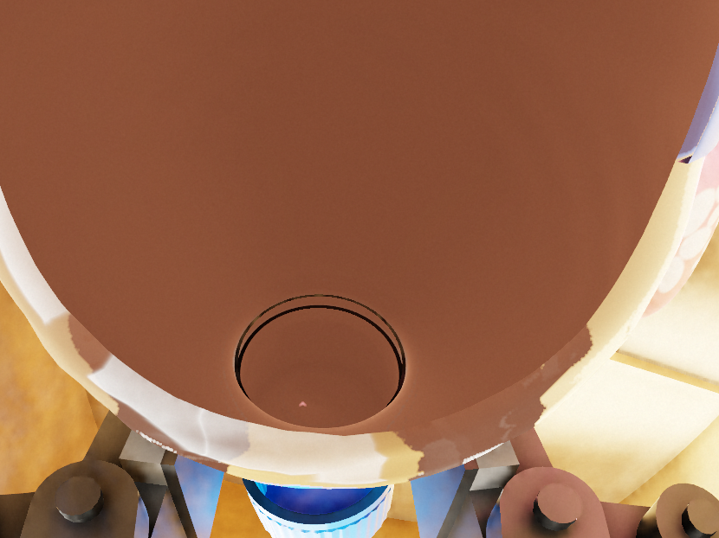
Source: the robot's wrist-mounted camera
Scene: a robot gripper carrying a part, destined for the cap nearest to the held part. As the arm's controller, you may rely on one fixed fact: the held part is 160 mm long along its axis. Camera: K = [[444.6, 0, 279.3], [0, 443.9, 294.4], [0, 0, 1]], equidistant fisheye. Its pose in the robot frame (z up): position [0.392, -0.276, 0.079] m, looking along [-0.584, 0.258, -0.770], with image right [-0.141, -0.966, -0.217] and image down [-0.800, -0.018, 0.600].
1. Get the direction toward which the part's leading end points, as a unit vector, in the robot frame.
[-0.97, 0.14, -0.17]
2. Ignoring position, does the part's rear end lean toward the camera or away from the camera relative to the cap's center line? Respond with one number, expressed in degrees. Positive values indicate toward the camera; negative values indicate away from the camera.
11.8
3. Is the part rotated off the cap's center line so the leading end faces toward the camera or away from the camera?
away
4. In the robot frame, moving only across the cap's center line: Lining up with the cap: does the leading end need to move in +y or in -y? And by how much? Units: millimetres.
0 mm
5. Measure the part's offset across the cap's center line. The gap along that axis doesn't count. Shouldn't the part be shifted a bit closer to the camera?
Yes
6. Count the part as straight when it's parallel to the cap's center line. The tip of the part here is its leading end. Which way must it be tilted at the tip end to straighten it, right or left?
right
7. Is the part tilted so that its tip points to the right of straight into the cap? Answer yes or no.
no
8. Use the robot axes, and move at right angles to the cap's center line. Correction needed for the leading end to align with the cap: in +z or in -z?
+z
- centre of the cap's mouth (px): [317, 453]
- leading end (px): [316, 420]
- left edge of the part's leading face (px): [248, 426]
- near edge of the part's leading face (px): [324, 484]
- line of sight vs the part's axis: 26.2°
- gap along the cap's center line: 6 mm
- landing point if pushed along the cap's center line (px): [319, 438]
